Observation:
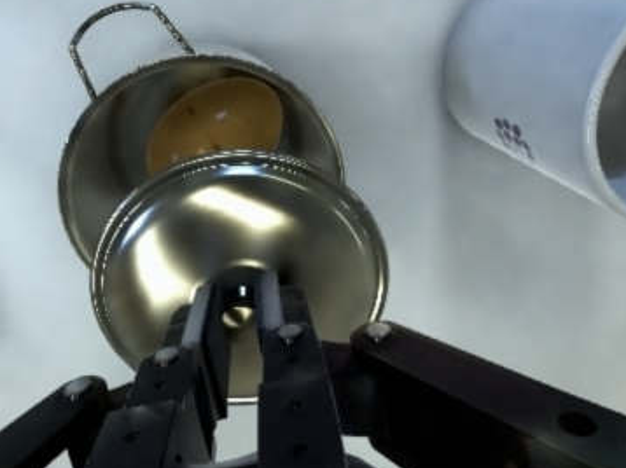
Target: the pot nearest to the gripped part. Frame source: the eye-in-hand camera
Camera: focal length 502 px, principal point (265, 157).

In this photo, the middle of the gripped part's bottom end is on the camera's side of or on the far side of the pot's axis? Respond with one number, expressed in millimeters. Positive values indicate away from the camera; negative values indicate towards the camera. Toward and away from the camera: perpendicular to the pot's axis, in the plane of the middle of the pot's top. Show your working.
Leading end at (242, 289), pot at (206, 198)
Gap along the axis ≈ 14.0 mm
Pushed straight on, it lands at (239, 267)
Its miss has a component of 71.4 px away from the camera
Scale that way ≈ 2.62 px/mm
Offset = 71.4 / 2.62 = 27.3 mm
So: 27.3
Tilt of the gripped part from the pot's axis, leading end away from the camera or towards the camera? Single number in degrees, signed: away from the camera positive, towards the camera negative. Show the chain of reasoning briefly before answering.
Leading end at (242, 289)
10 mm back along its center line: (242, 308)
If it were straight, that would be at (244, 307)
The difference has a component of 0.8 px away from the camera
At about 2.77 px/mm, that's 0.8 / 2.77 = 0.3 mm
Its back end leans asin(0.3 / 10) = 2° that way, so its leading end points towards the camera
So: -2
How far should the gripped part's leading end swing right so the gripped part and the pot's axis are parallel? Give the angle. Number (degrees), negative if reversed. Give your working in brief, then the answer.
Leading end at (242, 289)
10 mm back along its center line: (242, 308)
If it were straight, that would be at (244, 307)
The difference has a component of 1.8 px left
At about 3.26 px/mm, that's 1.8 / 3.26 = 0.6 mm
Its back end leans asin(0.6 / 10) = 3° that way, so its leading end points right
So: -3
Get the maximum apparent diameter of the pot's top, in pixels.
289 px
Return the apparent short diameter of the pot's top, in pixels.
264 px
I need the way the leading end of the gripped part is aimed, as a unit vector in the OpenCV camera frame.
[-0.06, -0.34, 0.94]
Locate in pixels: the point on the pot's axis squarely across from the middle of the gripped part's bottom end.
(206, 216)
